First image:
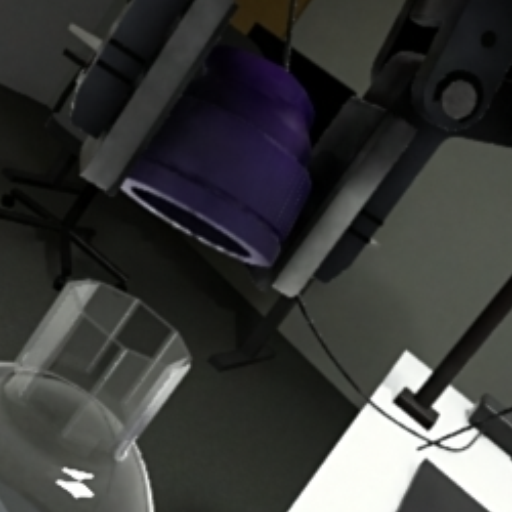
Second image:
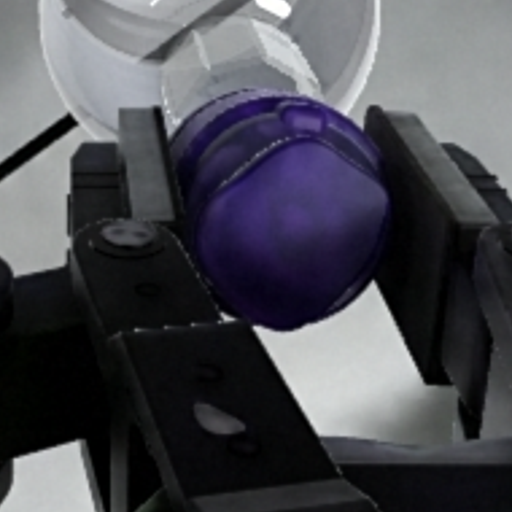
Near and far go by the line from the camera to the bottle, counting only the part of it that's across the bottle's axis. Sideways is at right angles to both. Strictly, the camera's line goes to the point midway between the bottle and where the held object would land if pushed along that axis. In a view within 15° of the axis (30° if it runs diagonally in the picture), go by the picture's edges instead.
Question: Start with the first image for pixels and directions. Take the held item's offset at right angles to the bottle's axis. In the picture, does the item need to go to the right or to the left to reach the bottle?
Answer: It needs to go to the right.
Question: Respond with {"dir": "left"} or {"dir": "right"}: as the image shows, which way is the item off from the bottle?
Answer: {"dir": "left"}
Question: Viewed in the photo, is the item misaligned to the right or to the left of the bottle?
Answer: Left
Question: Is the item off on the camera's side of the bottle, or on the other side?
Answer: the camera's side
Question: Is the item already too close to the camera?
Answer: Yes
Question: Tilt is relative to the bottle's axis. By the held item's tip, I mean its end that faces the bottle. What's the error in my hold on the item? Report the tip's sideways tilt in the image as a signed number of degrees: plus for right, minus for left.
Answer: 6°
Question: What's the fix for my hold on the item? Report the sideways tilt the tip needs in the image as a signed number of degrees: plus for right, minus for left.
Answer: -6°
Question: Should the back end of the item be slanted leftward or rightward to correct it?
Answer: It should be slanted rightward.
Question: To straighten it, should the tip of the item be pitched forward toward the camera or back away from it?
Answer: The tip should be pitched back away from the camera.
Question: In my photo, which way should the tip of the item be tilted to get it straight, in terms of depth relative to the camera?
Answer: Away from the camera
